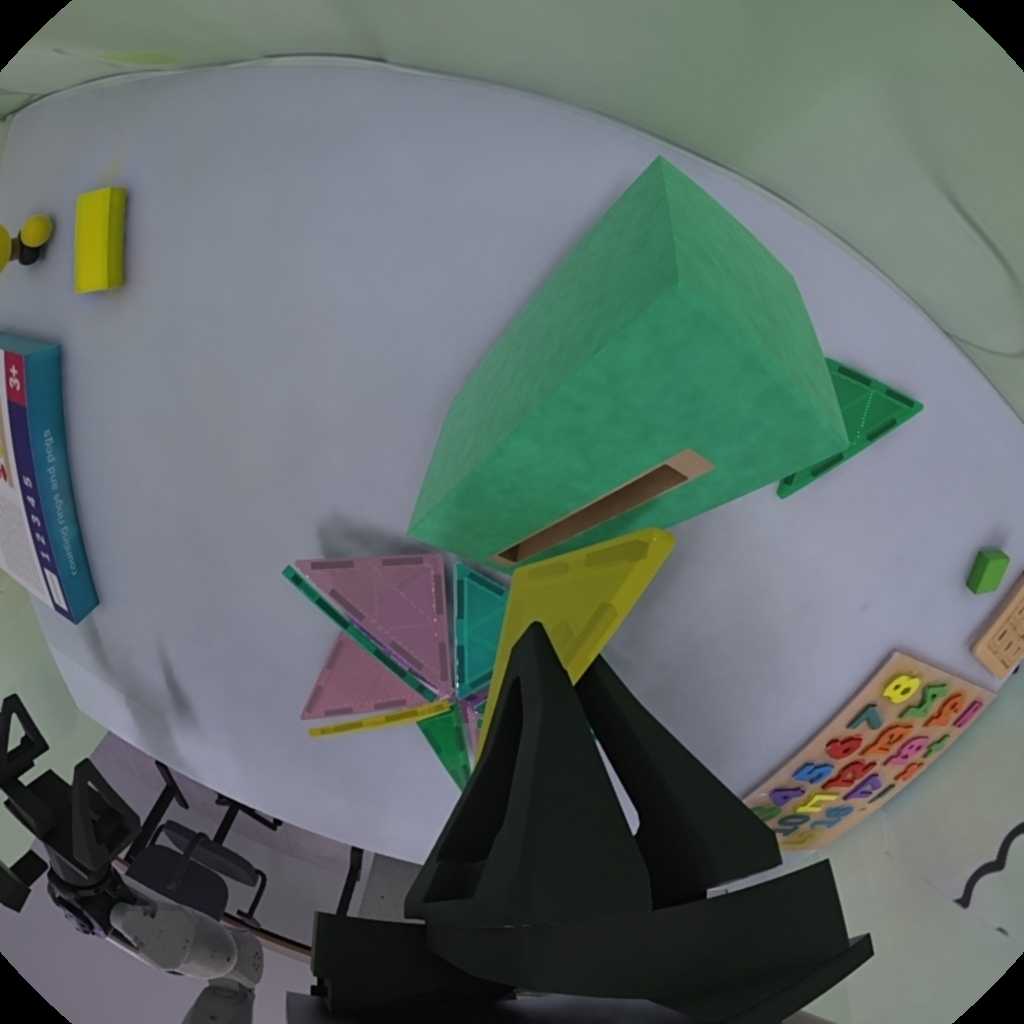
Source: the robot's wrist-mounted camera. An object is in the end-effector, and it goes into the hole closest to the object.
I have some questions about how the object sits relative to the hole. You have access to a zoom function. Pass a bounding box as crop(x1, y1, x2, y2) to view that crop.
crop(440, 300, 850, 710)
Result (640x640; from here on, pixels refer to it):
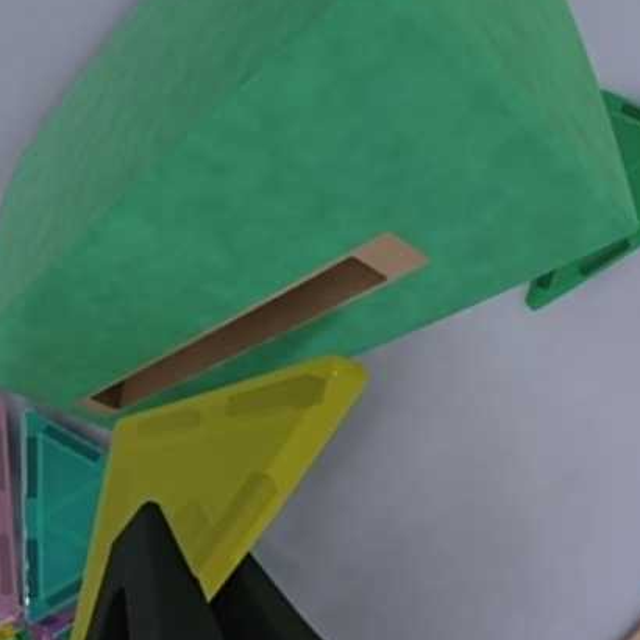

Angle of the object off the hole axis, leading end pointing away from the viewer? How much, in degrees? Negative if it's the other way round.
-9
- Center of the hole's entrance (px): (207, 351)
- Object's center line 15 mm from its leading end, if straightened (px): (198, 485)

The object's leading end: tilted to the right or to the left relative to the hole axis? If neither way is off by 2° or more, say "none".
none

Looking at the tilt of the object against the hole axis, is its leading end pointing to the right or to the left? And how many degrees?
1° right
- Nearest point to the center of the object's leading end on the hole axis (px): (201, 391)
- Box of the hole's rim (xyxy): [88, 255, 389, 410]
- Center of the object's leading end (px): (211, 398)

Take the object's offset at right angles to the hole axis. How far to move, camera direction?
2.2 mm toward the camera.
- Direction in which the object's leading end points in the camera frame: [0.20, -0.93, 0.31]
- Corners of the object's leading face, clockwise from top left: (115, 418), (334, 350), (368, 362), (139, 425)
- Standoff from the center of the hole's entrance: 7.1 mm
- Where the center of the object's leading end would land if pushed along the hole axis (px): (217, 359)
